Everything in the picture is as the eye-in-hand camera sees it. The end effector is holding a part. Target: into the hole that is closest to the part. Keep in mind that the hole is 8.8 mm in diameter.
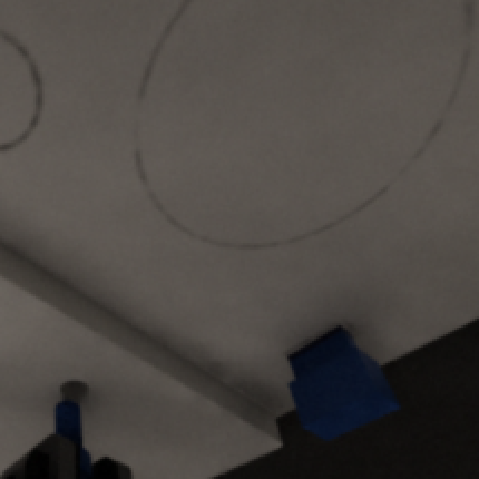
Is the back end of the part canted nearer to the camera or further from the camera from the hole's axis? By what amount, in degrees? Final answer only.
Nearer, 10°
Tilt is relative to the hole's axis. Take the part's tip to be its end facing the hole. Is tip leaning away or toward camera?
away
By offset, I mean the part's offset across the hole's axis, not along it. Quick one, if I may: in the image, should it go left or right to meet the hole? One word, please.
right
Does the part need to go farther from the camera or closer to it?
Closer to the camera, by 7.5 mm.
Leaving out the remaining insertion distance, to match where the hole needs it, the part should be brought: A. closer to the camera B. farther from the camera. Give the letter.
A
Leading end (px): (67, 408)
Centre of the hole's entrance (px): (75, 390)
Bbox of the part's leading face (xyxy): [54, 399, 80, 417]
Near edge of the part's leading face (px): (67, 399)
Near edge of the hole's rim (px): (75, 380)
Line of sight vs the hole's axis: 52°
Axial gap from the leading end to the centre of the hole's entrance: 1.7 mm
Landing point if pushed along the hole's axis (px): (67, 404)
